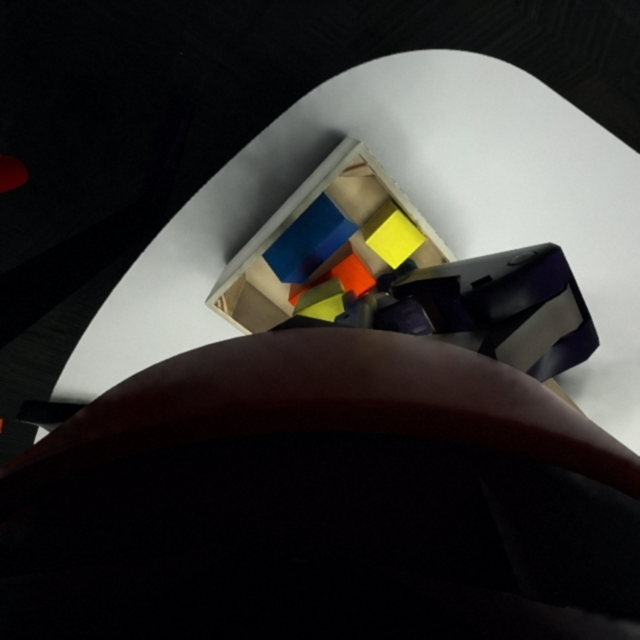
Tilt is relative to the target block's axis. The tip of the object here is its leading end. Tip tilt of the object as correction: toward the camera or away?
As correction, the tip should be tilted 17° toward the camera.
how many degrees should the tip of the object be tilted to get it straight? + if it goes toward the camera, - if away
+17°
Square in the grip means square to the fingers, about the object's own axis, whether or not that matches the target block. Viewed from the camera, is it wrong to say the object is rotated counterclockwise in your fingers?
Yes
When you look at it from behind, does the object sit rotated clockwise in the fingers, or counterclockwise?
clockwise
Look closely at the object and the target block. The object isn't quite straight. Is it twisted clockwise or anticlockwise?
clockwise
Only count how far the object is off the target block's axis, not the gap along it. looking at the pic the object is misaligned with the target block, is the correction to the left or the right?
to the right
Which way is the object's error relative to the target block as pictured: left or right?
Left
